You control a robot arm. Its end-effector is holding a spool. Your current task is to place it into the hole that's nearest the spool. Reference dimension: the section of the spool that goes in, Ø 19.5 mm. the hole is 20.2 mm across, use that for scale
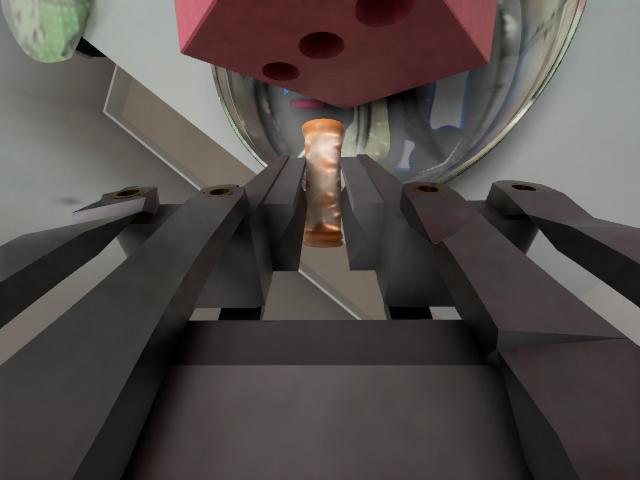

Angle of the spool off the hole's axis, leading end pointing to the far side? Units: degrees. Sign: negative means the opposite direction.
6
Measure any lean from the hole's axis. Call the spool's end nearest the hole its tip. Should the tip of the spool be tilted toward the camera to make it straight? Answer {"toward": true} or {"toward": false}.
{"toward": true}
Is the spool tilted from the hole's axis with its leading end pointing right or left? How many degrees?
0 degrees
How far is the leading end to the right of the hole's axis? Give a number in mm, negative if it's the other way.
0.6
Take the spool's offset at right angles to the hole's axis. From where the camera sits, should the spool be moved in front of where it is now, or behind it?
behind
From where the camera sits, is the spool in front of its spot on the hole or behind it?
in front
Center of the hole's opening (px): (321, 46)
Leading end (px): (323, 126)
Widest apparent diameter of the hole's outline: 46 px
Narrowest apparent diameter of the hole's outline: 27 px
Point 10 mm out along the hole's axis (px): (321, 72)
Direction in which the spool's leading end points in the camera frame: [0.00, -0.99, -0.11]
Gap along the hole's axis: 32.9 mm
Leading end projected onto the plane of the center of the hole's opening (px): (322, 44)
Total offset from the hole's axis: 1.9 mm
